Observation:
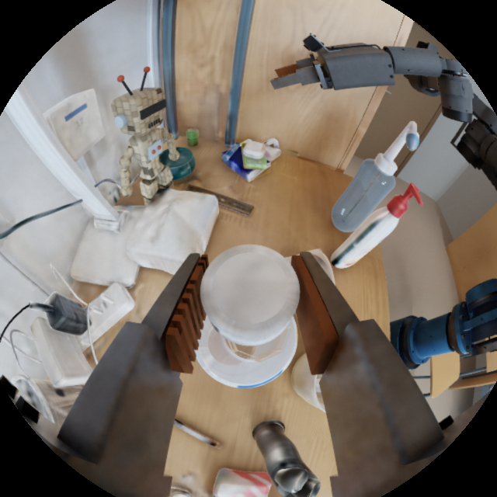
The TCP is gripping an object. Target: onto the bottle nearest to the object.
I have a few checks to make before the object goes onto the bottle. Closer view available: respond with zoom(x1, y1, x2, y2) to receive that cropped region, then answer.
zoom(140, 210, 350, 420)
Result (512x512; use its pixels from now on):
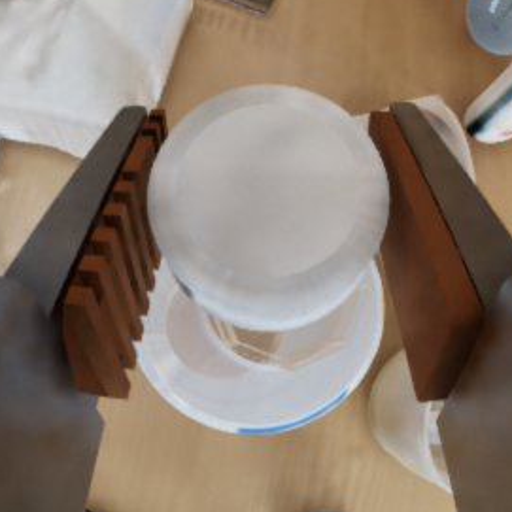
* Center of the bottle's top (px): (290, 289)
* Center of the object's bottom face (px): (268, 225)
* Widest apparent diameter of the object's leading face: 209 px
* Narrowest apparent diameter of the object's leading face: 199 px
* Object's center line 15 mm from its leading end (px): (268, 191)
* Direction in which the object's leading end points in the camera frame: [0.00, 0.52, 0.86]
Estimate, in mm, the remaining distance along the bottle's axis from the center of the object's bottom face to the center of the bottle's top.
Hard to tell from nearly end-on: probably 0 to 11 mm. A side view would settle it.
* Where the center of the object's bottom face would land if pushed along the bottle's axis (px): (264, 231)
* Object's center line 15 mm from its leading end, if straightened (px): (287, 194)
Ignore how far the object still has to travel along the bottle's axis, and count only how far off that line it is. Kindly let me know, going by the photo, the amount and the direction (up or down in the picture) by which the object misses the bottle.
Up, 8.9 mm
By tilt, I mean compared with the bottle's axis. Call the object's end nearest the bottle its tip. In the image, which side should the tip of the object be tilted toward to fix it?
Left
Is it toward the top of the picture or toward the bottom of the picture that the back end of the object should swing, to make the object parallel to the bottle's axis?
Down
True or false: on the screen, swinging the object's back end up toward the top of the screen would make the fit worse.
True
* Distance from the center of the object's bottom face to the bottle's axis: 9.7 mm
